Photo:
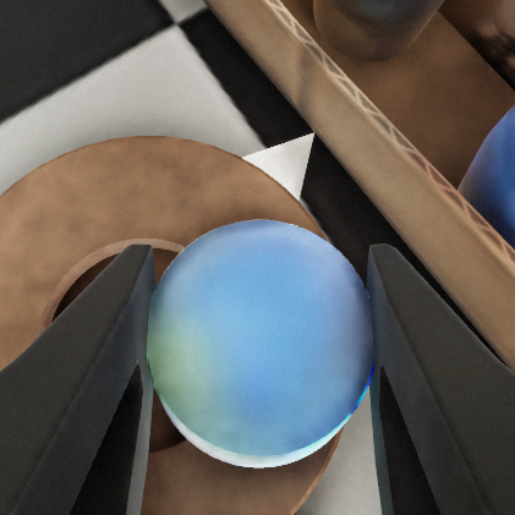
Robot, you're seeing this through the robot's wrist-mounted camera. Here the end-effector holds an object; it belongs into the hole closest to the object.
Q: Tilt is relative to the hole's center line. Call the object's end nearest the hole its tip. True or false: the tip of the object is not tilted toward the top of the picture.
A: True

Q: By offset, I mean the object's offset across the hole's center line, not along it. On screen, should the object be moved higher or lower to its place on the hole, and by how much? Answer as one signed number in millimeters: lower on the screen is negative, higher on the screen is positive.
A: +2 mm

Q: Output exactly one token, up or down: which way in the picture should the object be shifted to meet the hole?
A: up

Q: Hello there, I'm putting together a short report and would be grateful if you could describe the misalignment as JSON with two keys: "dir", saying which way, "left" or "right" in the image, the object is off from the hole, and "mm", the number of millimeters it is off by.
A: {"dir": "right", "mm": 17}

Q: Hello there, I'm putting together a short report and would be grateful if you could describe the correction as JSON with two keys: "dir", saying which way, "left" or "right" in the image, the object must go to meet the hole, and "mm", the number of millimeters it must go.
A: {"dir": "left", "mm": 17}
